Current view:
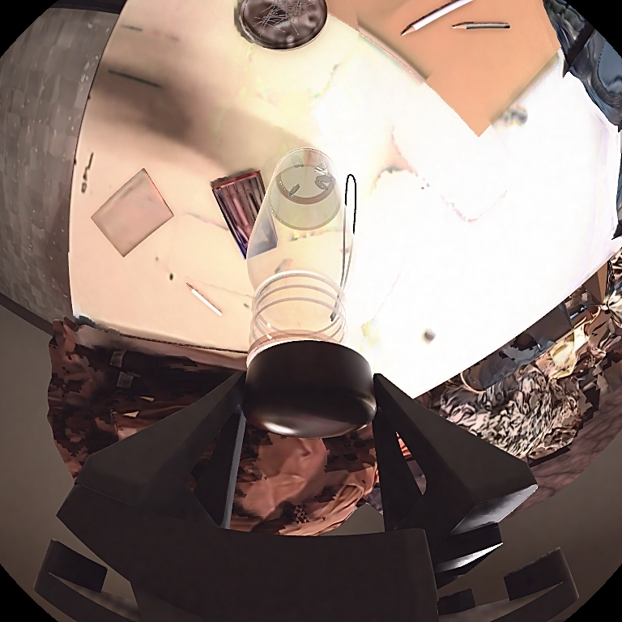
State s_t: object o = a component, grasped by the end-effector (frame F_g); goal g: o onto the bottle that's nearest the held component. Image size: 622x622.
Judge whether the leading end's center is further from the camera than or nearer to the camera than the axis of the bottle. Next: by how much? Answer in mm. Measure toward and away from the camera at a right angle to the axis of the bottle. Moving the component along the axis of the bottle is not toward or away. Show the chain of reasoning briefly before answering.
Leading end at (309, 376), bottle at (297, 369)
Gap along the axis ≈ 5.3 mm
Pushed straight on, it lands at (309, 366)
Its miss has a component of 3.3 px nearer to the camera
Scale that way ≈ 1.16 px/mm
Offset = 3.3 / 1.16 = 2.8 mm
Final answer: Nearer, 2.8 mm
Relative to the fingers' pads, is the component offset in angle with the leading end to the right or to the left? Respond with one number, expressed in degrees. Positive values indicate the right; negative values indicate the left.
0
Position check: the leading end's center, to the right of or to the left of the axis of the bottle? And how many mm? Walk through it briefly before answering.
Leading end at (309, 376), bottle at (297, 369)
Gap along the axis ≈ 5.3 mm
Pushed straight on, it lands at (309, 366)
Its miss has a component of 12.3 px to the right
Scale that way ≈ 2.23 px/mm
Offset = 12.3 / 2.23 = 5.5 mm
Final answer: Right, 5.5 mm
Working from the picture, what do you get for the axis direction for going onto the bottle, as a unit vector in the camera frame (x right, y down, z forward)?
[0.00, -0.72, 0.69]
